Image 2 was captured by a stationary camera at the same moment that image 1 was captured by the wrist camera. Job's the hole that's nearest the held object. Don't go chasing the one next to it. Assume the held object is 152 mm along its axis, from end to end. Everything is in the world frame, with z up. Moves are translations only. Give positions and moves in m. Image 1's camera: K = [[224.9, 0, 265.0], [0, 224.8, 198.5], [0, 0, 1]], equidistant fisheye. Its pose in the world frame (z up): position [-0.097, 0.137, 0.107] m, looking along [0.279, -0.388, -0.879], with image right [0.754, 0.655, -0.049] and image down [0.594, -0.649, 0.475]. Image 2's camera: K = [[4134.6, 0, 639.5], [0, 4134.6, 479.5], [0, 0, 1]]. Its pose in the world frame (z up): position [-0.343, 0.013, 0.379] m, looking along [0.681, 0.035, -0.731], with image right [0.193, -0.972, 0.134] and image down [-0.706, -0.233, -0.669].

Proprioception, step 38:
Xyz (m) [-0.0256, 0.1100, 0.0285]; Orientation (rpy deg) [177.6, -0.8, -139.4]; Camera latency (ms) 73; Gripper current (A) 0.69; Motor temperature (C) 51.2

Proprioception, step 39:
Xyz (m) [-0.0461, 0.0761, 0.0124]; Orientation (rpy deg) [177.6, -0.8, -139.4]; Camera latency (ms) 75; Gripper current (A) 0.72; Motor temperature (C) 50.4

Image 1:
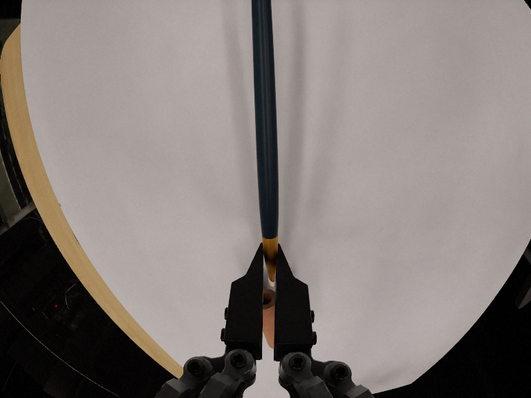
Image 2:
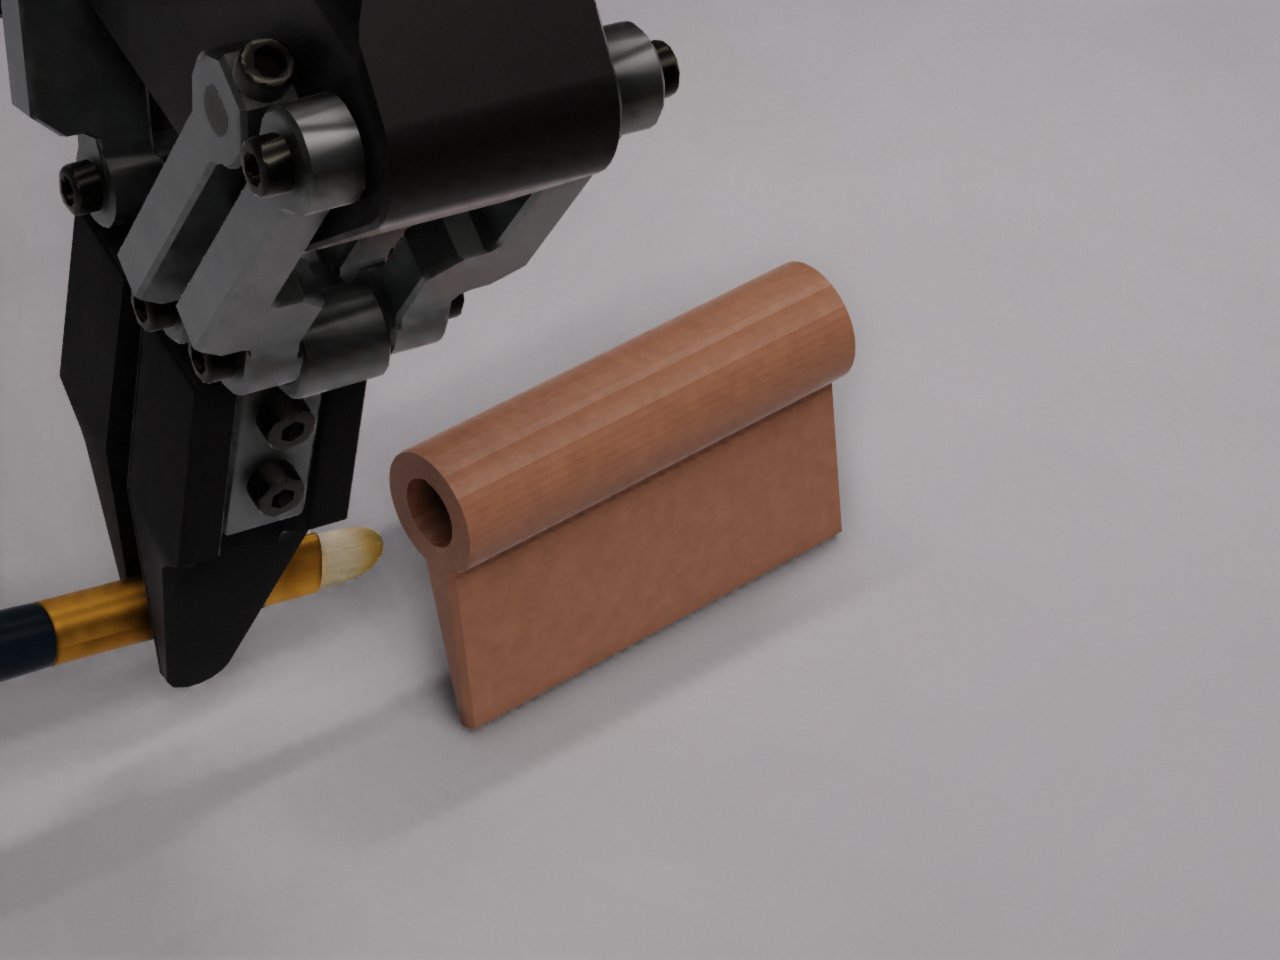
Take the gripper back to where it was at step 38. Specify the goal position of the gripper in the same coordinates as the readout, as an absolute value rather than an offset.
[-0.0256, 0.1100, 0.0285]
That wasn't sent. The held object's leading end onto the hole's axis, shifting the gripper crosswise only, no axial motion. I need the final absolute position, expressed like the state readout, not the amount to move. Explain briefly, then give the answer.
Now at [-0.0461, 0.0761, 0.0124]
Move by [-0.0026, -0.0031, 0.0078]
x: -0.0461 - 0.0026 = -0.0487
y: 0.0761 - 0.0031 = 0.0730
z: 0.0124 + 0.0078 = 0.0202
=> [-0.0487, 0.0730, 0.0202]
